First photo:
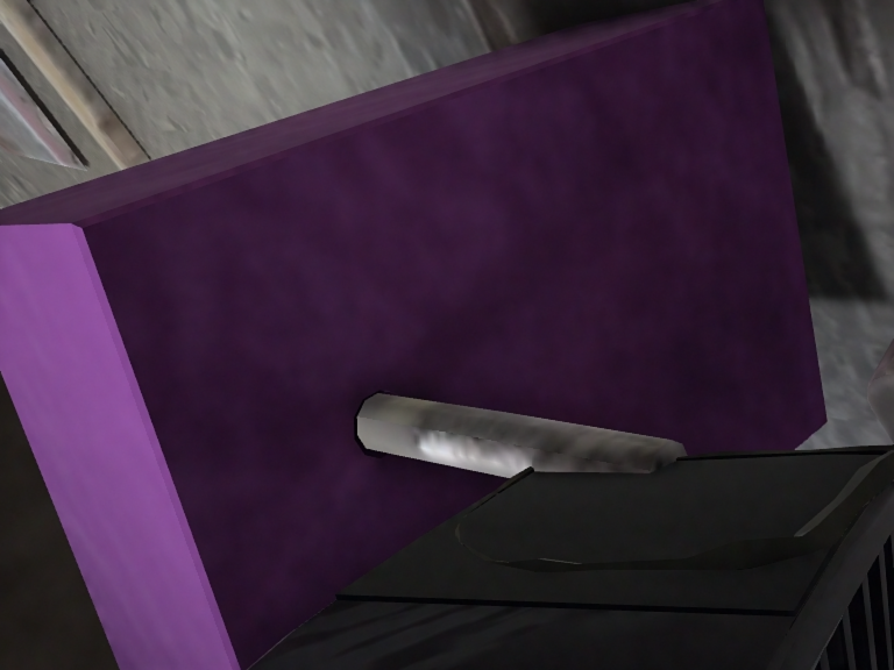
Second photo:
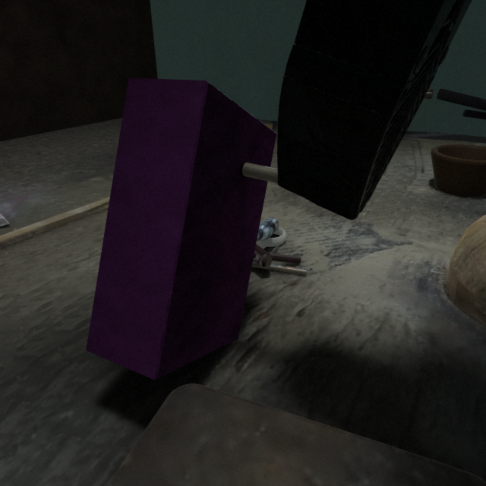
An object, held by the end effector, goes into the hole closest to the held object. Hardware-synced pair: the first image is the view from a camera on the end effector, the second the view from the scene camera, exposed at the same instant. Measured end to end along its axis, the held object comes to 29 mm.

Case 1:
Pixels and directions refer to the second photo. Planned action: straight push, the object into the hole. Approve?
Not yet. Swing the object's back end 3° toward the top of the picture, pivoting on its leading end. Shift the object 0.5 mm to the near side. Then slide it straight in.
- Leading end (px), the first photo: x=378, y=422
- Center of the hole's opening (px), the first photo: x=381, y=424
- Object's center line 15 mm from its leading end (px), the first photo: x=510, y=448
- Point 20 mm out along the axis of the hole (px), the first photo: x=554, y=459
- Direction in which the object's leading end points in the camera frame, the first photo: [-0.70, -0.07, 0.71]
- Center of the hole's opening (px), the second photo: x=243, y=170
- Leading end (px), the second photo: x=245, y=169
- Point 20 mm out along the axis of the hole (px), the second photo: x=296, y=177
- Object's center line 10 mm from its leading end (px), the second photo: x=270, y=174
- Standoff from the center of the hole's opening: 0.4 mm
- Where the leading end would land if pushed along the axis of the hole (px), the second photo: x=244, y=169
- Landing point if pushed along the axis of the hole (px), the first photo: x=375, y=421
